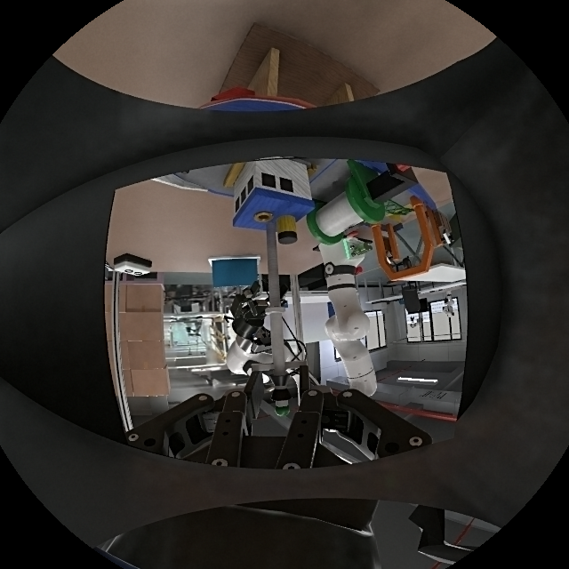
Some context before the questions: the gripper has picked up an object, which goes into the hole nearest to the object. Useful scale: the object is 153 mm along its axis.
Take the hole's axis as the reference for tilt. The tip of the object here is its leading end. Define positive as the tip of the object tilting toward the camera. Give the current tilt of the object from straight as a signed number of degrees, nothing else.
-5

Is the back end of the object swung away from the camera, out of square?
No
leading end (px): [270, 223]
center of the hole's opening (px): [263, 217]
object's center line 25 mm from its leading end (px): [271, 249]
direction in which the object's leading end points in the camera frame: [-0.07, -0.96, 0.27]
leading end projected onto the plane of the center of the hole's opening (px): [270, 217]
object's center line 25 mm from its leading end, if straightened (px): [272, 250]
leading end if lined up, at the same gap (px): [263, 223]
